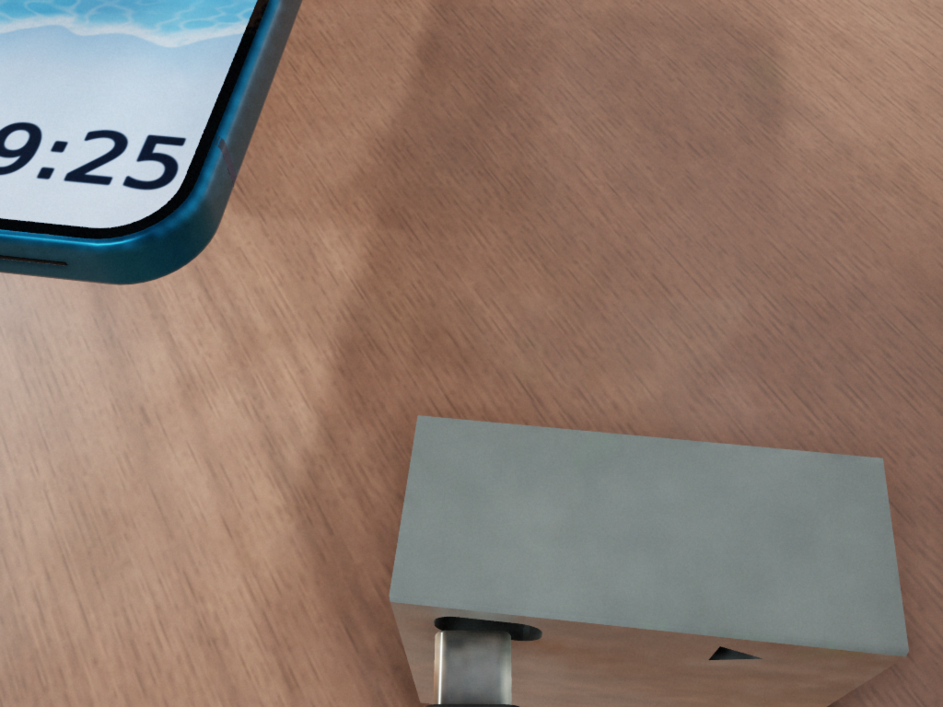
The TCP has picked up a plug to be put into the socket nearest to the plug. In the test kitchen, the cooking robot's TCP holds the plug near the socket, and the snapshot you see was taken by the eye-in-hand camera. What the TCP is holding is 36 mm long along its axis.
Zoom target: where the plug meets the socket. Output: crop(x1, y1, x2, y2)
crop(400, 497, 610, 707)
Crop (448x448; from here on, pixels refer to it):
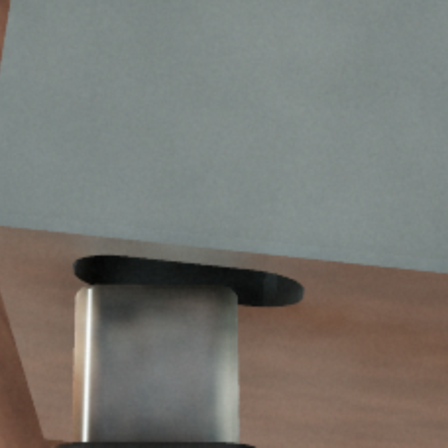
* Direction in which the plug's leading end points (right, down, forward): [0.01, -0.85, 0.53]
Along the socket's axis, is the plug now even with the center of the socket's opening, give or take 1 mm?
Yes
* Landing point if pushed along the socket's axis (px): x=157, y=278
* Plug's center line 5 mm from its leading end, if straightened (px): x=145, y=390
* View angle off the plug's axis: 75°
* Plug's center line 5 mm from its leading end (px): x=155, y=390
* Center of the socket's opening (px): x=188, y=281
